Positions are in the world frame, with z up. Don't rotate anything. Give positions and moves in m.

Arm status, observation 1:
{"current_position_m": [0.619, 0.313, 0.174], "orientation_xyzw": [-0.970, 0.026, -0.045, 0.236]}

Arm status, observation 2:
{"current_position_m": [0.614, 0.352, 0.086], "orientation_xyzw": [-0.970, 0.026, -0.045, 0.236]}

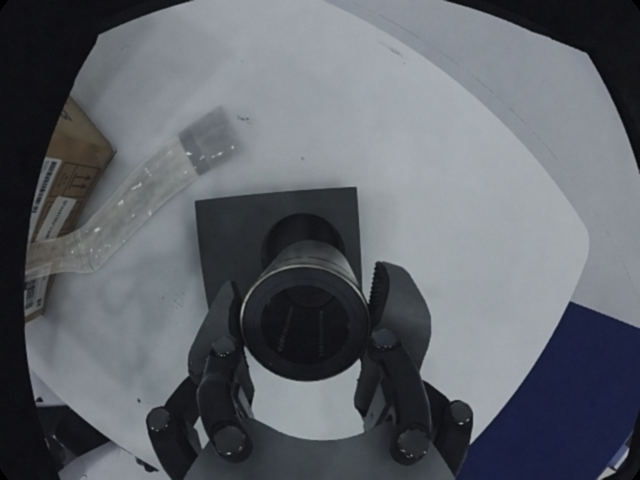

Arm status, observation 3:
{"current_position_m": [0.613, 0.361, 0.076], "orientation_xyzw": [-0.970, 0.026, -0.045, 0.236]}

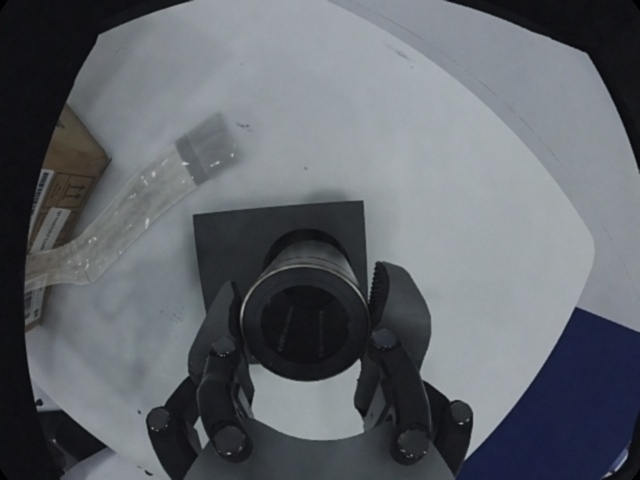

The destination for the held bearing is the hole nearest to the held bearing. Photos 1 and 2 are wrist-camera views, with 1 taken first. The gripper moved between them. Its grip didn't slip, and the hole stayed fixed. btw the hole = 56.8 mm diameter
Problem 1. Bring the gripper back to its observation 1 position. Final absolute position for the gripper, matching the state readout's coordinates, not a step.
[0.619, 0.313, 0.174]
